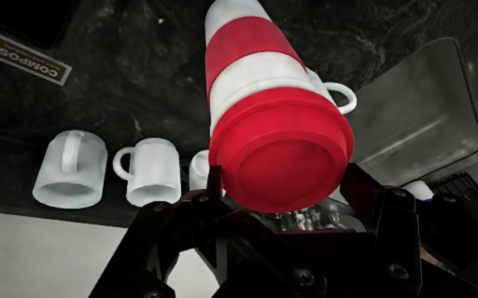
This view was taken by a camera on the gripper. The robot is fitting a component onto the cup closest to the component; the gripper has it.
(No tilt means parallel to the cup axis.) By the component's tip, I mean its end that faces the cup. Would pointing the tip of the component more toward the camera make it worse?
No

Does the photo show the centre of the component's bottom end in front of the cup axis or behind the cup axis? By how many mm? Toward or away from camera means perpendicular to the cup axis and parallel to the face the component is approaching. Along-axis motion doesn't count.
2.1 mm in front

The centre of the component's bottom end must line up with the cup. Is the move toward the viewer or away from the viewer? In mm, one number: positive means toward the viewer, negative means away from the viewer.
-2.1

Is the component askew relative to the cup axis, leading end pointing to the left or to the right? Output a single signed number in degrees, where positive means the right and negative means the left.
+4

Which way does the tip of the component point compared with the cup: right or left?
Right

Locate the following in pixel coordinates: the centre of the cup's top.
[270, 132]

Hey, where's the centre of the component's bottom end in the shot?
[277, 147]

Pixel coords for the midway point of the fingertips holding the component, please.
[279, 171]

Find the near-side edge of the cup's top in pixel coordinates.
[256, 89]

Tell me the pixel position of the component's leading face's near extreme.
[259, 90]

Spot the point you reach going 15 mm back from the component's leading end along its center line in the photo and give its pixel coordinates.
[280, 162]

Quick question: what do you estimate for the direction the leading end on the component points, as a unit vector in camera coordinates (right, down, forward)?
[-0.04, -0.66, 0.75]

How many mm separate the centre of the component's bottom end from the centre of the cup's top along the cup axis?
16.1 mm

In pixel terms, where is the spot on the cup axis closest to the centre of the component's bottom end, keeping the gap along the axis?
[276, 149]

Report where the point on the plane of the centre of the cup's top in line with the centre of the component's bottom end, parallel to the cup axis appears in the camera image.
[271, 130]
